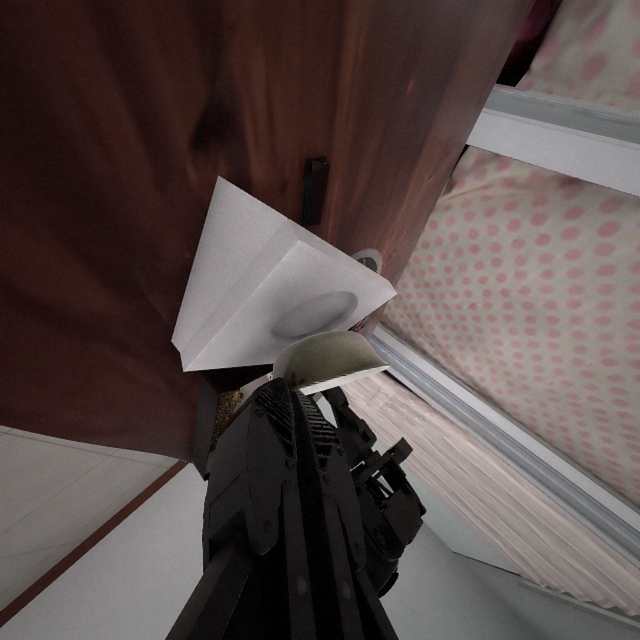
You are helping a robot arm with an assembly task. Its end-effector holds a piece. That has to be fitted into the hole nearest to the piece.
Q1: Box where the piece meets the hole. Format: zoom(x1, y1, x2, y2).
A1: zoom(240, 250, 400, 410)
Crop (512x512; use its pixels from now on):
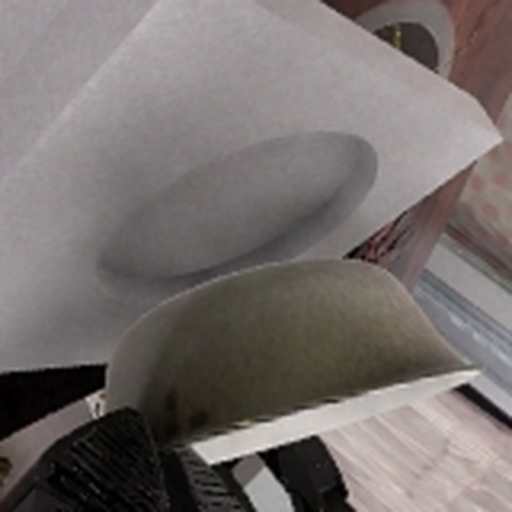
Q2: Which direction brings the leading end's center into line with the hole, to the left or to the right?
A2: Right
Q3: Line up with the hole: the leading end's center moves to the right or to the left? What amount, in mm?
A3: 7.0 mm right
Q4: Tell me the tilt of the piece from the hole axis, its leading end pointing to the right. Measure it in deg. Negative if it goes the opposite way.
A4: 9
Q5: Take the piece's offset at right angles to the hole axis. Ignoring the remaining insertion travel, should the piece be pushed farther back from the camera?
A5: No.
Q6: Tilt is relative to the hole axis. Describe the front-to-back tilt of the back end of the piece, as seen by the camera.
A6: Leaning away from the camera
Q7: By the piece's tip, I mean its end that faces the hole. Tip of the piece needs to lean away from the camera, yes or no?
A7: Yes
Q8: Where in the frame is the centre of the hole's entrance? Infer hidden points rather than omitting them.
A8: (242, 229)
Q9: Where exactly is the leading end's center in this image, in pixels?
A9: (246, 293)
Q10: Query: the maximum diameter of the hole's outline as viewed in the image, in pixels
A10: 308
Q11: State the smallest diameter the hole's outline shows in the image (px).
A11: 126
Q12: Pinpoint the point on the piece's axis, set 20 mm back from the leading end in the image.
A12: (264, 359)
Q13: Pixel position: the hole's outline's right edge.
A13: (378, 165)
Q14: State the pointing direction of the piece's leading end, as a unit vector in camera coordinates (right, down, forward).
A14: [-0.27, -0.90, 0.34]
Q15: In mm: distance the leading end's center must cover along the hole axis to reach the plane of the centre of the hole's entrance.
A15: 15.0 mm
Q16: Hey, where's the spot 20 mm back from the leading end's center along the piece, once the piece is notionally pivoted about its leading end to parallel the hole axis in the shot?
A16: (274, 355)
